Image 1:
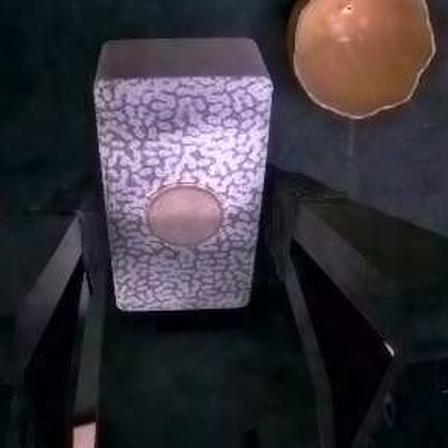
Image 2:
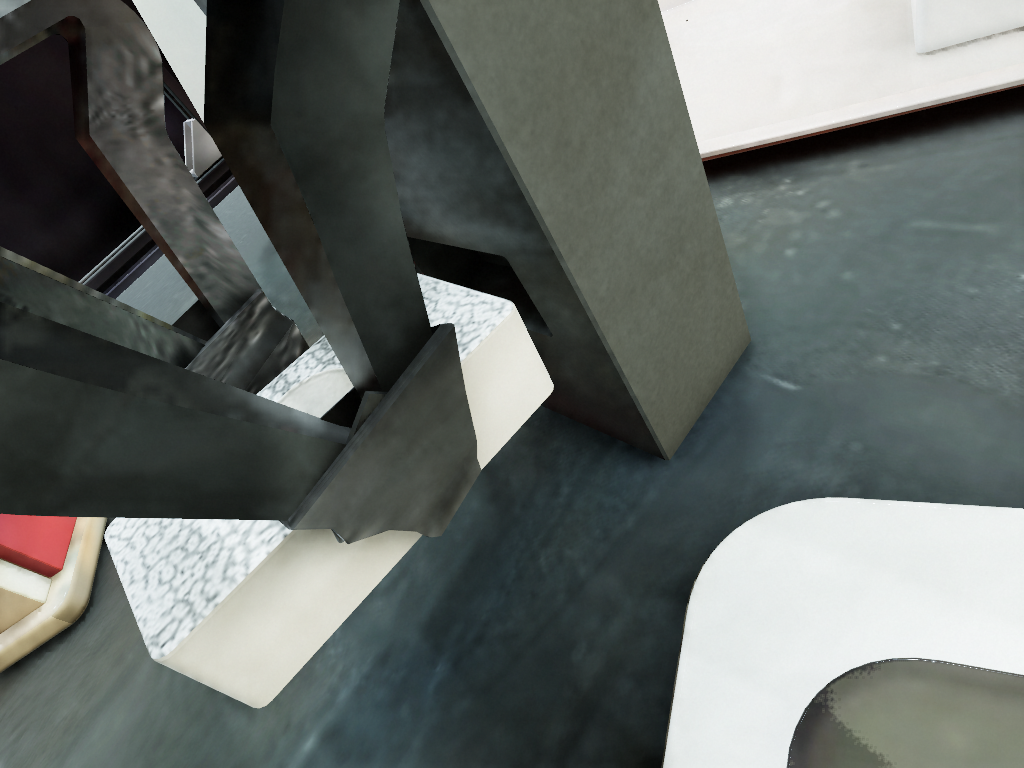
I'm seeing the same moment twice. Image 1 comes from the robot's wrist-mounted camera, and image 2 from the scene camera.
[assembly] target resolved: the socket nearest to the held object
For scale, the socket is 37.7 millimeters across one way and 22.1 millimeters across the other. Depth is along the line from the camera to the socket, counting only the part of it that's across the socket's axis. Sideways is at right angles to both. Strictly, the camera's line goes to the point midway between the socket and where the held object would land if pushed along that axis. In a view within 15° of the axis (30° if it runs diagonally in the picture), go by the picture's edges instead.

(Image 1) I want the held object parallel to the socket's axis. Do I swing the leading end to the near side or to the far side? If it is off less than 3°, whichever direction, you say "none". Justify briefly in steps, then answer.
If it were straight, the held object would be seen about 48° from end-on
It's seen about 42° from end-on
Its back end leans 48 - 42 = 6° to the near side, so its leading end points to the far side
Final answer: near side
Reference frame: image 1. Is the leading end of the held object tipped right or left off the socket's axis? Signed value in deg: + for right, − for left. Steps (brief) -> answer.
Leading end at (181, 283)
50 mm back along its center line: (183, 136)
If it were straight, that would be at (180, 125)
The difference has a component of 3.4 px right
At about 4.24 px/mm, that's 3.4 / 4.24 = 0.8 mm
Its back end leans asin(0.8 / 50) = 1° that way, so its leading end points left
Final answer: -1
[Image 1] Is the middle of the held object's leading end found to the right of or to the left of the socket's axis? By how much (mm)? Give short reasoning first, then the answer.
Leading end at (181, 283), socket at (216, 303)
Gap along the axis ≈ 8.3 mm
Pushed straight in, it lands at (181, 303)
Its miss has a component of 34.4 px left
Scale that way ≈ 3.37 px/mm
Offset = 34.4 / 3.37 = 10.2 mm
Final answer: 10.2 mm left
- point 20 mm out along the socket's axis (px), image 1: (218, 250)
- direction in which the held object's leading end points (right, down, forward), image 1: [0.02, 0.80, 0.60]
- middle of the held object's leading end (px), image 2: (476, 323)
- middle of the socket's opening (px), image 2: (470, 283)
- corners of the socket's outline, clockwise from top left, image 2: (393, 234), (505, 256), (555, 338), (445, 303)
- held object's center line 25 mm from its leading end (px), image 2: (384, 413)
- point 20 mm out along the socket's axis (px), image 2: (408, 353)
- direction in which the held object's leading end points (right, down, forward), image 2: [0.65, -0.68, 0.33]
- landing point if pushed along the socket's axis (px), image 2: (502, 293)
